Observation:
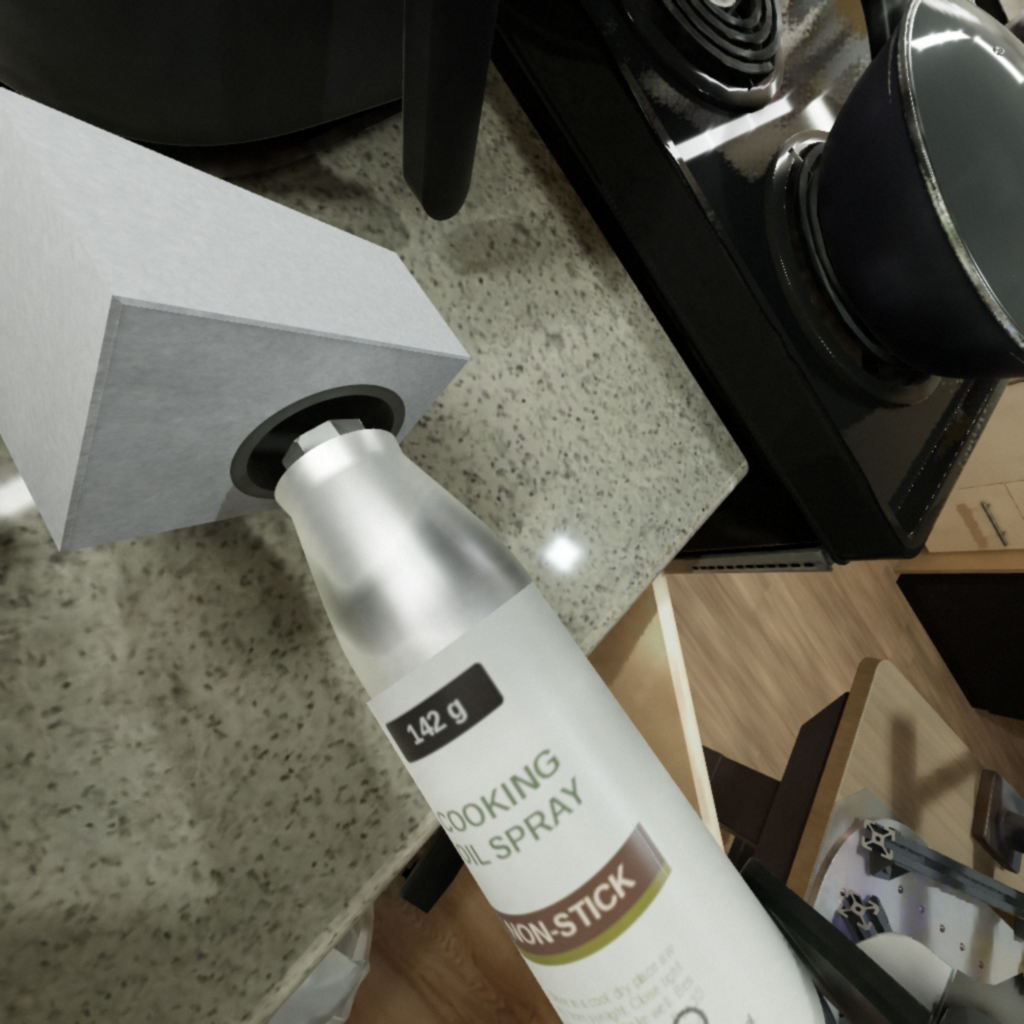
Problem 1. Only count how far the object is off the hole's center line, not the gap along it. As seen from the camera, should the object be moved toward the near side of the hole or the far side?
far

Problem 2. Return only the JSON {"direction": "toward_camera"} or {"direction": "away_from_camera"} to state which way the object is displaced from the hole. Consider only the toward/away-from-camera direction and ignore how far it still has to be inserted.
{"direction": "toward_camera"}
